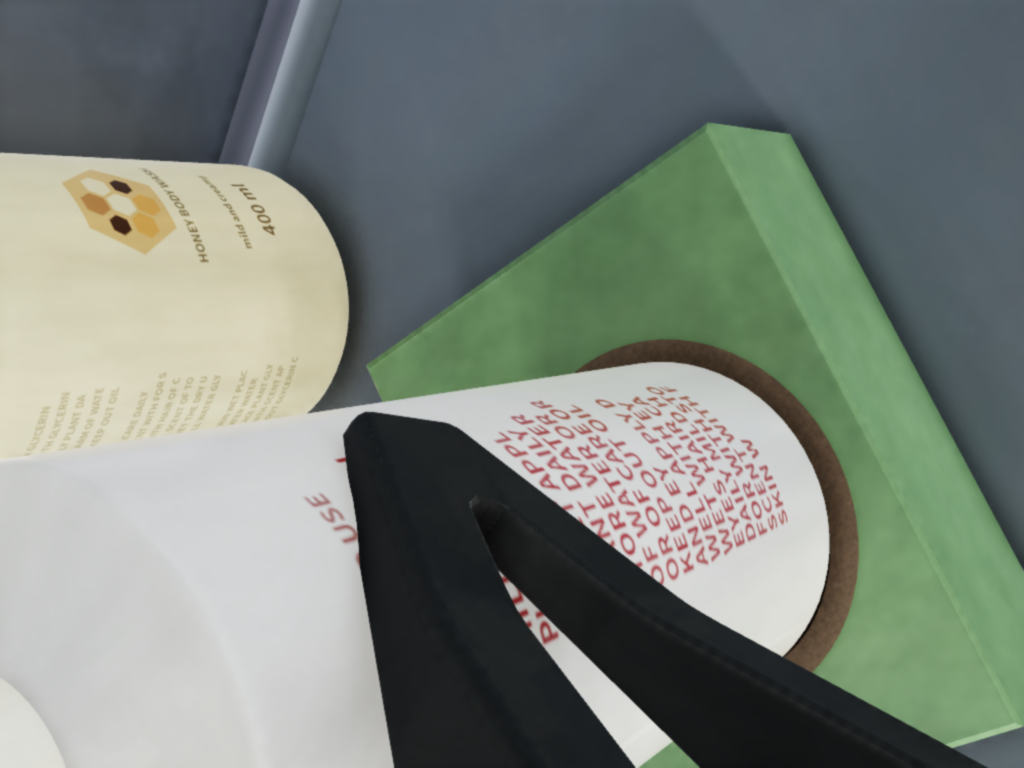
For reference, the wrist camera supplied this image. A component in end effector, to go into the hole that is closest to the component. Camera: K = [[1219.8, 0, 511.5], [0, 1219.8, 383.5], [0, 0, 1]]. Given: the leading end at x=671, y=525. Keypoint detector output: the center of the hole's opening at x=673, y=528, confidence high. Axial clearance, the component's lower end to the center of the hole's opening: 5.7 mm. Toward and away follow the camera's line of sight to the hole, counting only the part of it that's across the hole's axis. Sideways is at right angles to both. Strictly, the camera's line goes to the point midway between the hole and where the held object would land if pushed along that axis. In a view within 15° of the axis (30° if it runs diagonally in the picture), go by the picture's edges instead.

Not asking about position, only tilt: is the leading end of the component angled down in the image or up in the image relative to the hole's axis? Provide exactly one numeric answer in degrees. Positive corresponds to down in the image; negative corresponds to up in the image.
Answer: 0

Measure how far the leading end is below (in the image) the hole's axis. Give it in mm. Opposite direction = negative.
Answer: -0.6

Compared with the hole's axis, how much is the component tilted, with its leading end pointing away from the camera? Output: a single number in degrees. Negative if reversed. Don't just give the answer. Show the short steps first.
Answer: If it were straight, the component would be seen about 31° from end-on
It's seen about 28° from end-on
Its rear end leans 31 - 28 = 3° closer to the camera, so its leading end points farther from the camera
So: +3

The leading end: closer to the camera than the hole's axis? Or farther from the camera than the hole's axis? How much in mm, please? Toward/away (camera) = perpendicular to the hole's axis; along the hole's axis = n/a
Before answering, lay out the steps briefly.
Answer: Leading end at x=671, y=525, hole at x=673, y=528
Gap along the axis ≈ 5.7 mm
Pushed straight in, it lands at x=686, y=518
Its miss has a component of 16.0 px closer to the camera
Scale that way ≈ 4.7 px/mm
Offset = 16.0 / 4.7 = 3.4 mm
So: 3.4 mm closer
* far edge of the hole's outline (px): x=553, y=579
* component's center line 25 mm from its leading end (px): x=605, y=552
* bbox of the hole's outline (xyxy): [538, 366, 830, 687]
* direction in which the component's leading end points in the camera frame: [0.54, -0.08, 0.84]
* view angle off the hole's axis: 31°
